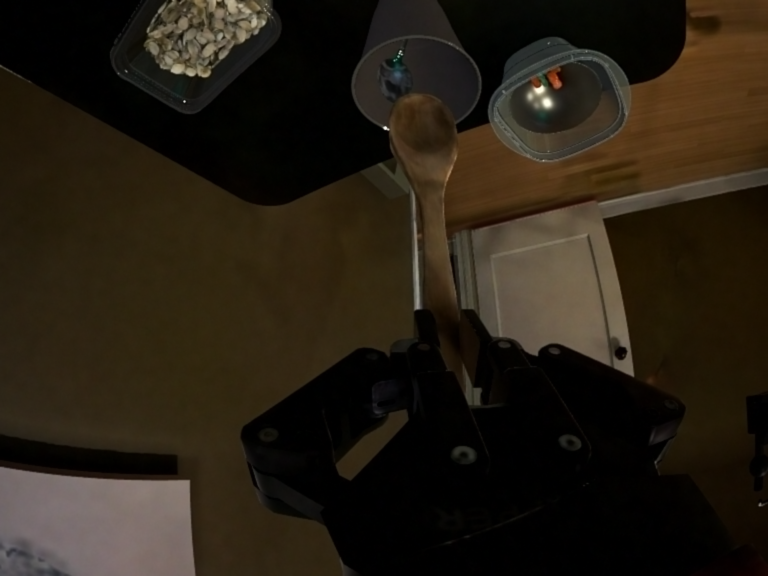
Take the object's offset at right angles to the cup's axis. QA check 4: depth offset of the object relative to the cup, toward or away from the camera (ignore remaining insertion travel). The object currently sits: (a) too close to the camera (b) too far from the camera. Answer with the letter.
b
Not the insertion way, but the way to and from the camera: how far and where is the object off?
4 mm too far from the camera
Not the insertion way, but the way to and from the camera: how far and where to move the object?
4 mm closer to the camera
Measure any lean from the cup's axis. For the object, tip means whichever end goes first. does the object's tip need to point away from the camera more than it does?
no
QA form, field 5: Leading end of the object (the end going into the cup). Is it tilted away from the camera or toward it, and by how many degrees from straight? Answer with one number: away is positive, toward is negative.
2.0°
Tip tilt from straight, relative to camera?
2.0° away from the camera.
